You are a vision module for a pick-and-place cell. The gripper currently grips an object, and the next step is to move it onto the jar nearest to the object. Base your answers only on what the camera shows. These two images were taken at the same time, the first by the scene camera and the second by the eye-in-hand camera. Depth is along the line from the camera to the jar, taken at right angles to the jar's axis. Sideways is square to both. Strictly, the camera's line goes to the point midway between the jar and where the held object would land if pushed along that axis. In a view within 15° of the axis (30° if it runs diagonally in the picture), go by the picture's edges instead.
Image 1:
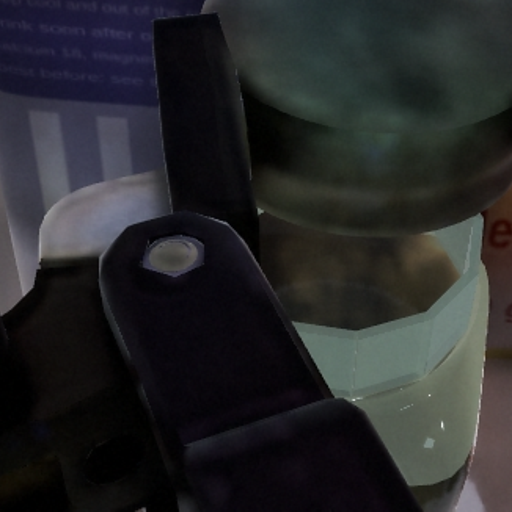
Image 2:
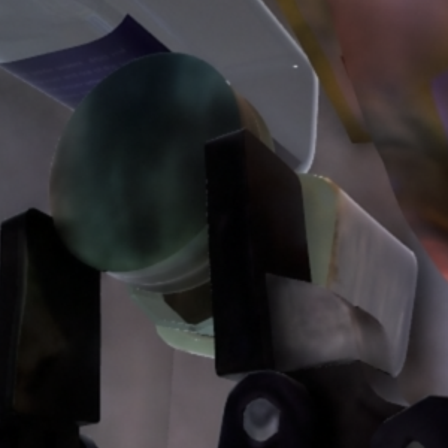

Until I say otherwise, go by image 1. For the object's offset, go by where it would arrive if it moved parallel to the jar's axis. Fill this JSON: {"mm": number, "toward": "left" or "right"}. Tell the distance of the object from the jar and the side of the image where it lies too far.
{"mm": 2.1, "toward": "right"}

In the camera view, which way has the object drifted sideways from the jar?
To the right

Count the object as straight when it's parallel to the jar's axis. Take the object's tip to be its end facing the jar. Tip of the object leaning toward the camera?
Yes

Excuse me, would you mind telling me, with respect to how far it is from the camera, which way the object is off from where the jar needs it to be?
Too far from the camera

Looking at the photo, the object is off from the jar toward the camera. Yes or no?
No
